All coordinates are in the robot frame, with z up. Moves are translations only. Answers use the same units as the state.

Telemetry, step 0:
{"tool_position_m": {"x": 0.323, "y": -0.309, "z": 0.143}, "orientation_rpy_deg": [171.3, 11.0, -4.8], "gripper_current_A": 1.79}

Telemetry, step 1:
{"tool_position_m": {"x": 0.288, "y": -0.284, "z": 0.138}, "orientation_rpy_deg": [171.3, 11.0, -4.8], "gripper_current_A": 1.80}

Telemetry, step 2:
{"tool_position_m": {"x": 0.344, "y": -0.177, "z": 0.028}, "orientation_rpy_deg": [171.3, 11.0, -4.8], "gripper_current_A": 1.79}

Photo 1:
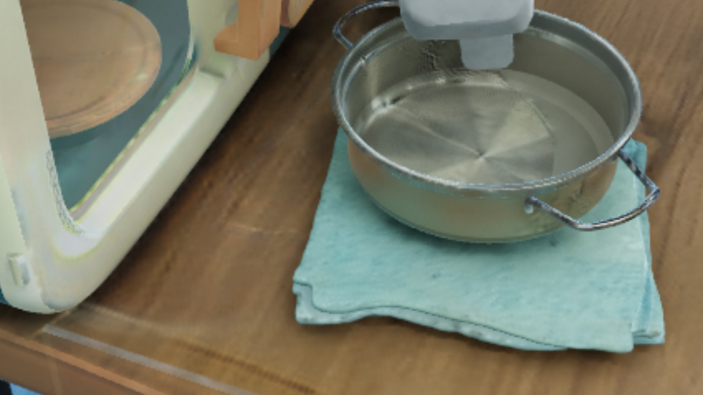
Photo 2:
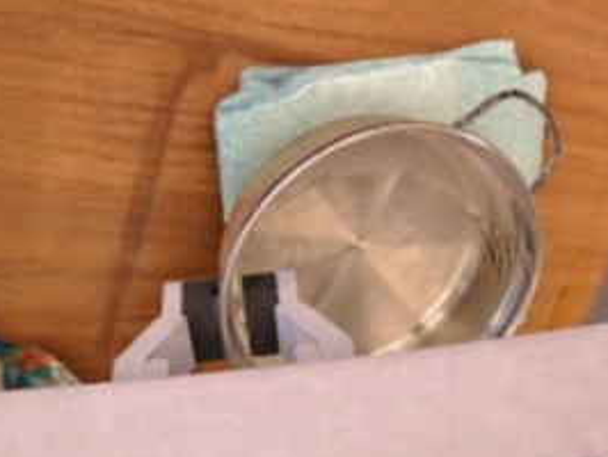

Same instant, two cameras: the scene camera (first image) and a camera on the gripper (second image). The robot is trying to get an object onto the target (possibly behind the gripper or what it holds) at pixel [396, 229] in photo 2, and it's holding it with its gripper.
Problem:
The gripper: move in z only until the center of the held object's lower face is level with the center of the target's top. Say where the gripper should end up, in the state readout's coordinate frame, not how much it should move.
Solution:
{"x": 0.344, "y": -0.177, "z": 0.023}

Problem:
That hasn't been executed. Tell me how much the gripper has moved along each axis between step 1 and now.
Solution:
{"x": 0.056, "y": 0.107, "z": -0.110}

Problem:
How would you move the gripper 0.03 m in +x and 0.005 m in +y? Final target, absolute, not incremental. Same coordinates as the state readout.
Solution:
{"x": 0.374, "y": -0.172, "z": 0.028}
